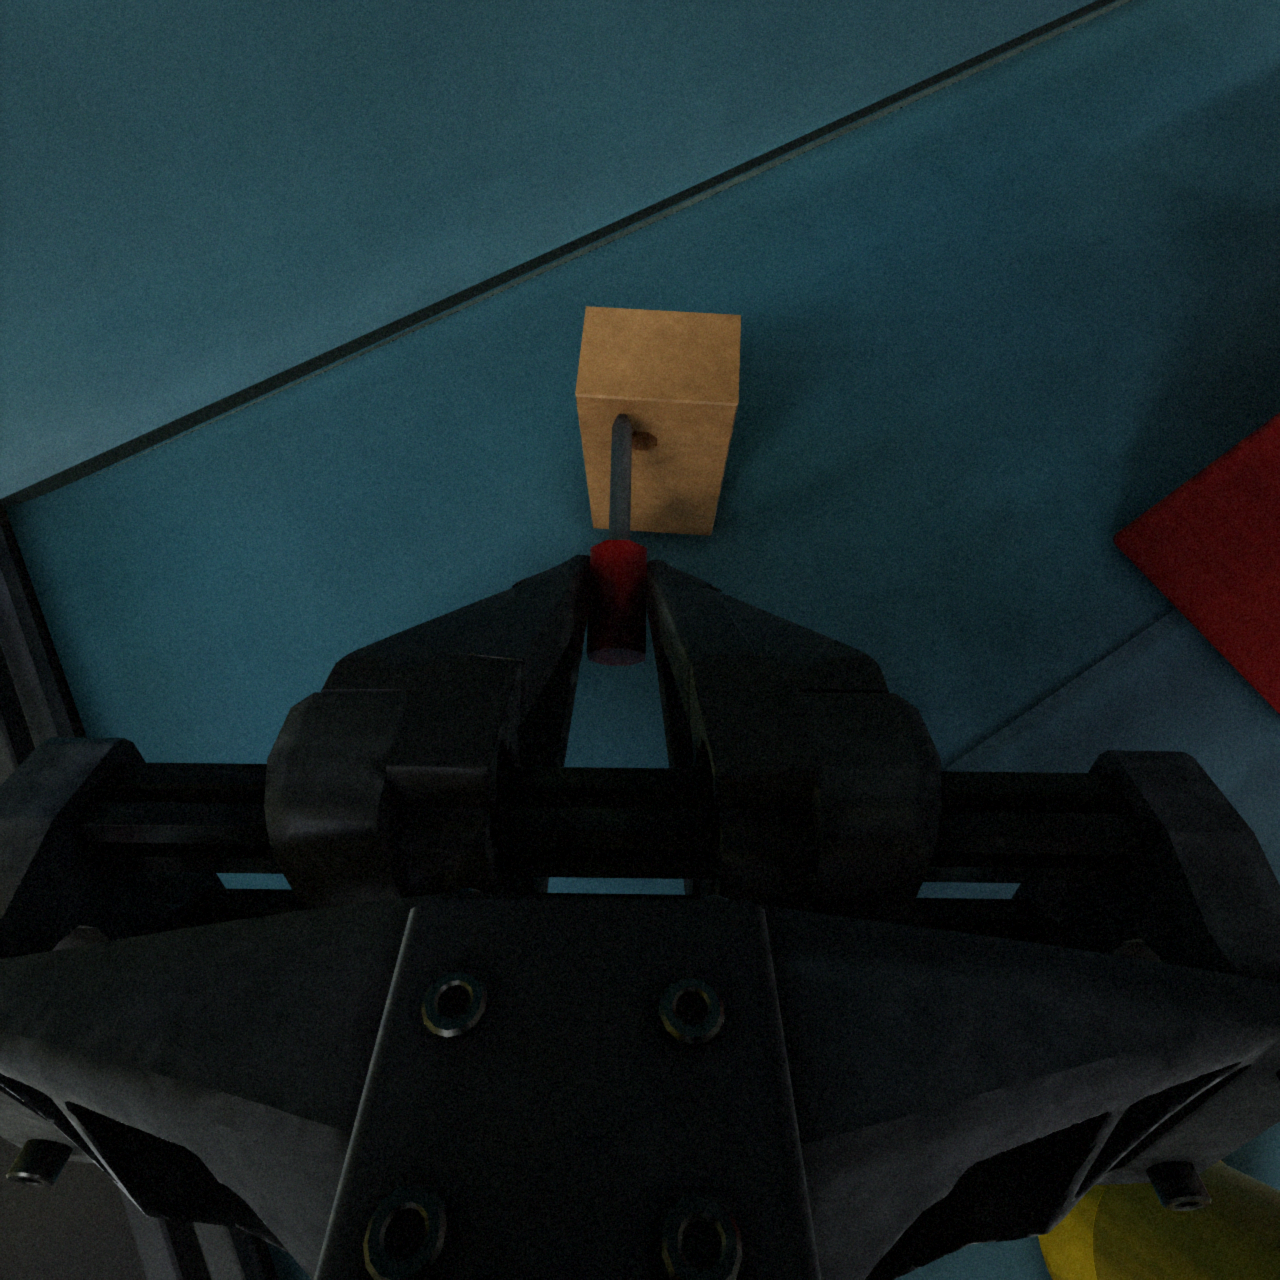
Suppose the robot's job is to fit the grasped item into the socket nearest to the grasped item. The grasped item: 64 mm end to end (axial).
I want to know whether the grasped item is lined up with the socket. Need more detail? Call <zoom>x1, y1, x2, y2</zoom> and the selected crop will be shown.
<zoom>510, 310, 730, 530</zoom>
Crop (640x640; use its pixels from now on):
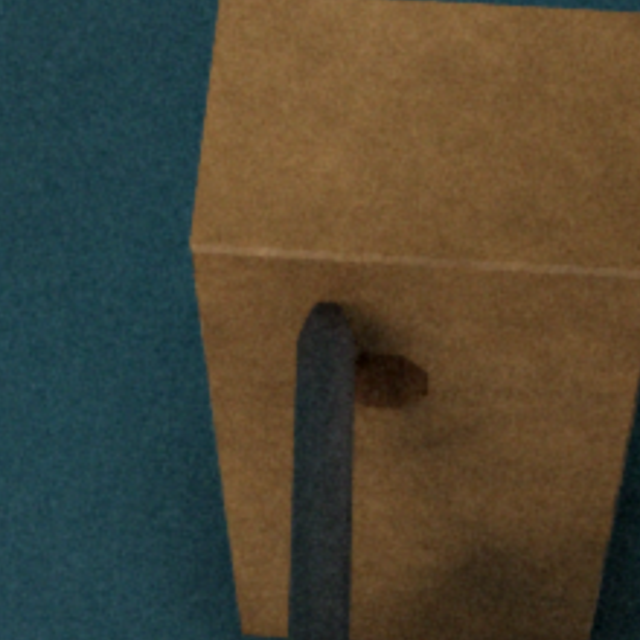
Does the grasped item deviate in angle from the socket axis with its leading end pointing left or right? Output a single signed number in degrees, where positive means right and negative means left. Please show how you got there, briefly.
Leading end at [327, 308]
30 mm back along its center line: [319, 615]
If it were straight, that would be at [298, 614]
The difference has a component of 21.3 px right
At about 12.22 px/mm, that's 21.3 / 12.22 = 1.7 mm
Its back end leans asin(1.7 / 30) = 3° that way, so its leading end points left
Answer: -3
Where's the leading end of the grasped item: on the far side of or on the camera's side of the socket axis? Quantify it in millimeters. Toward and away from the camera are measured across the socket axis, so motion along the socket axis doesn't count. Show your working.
Leading end at [327, 308], socket at [382, 381]
Gap along the axis ≈ 1.0 mm
Pushed straight in, it lands at [328, 298]
Its miss has a component of 77.1 px towards the camera
Scale that way ≈ 6.82 px/mm
Offset = 77.1 / 6.82 = 11.3 mm
Answer: 11.3 mm to the camera's side
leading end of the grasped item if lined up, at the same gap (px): [382, 390]
